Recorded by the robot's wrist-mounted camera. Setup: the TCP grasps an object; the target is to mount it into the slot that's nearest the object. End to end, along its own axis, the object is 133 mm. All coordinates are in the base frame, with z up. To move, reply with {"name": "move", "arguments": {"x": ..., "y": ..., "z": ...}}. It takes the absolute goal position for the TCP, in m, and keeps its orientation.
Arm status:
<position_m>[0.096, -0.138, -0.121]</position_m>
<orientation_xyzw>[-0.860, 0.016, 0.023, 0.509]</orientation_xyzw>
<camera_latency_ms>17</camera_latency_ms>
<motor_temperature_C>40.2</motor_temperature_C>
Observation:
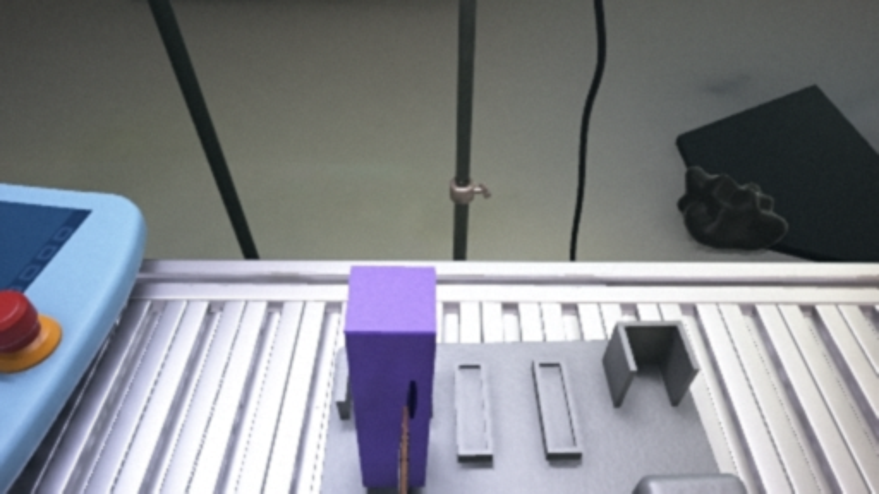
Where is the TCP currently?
[0.096, -0.138, -0.121]
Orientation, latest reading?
[-0.860, 0.016, 0.023, 0.509]
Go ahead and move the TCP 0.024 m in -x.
{"name": "move", "arguments": {"x": 0.072, "y": -0.138, "z": -0.121}}
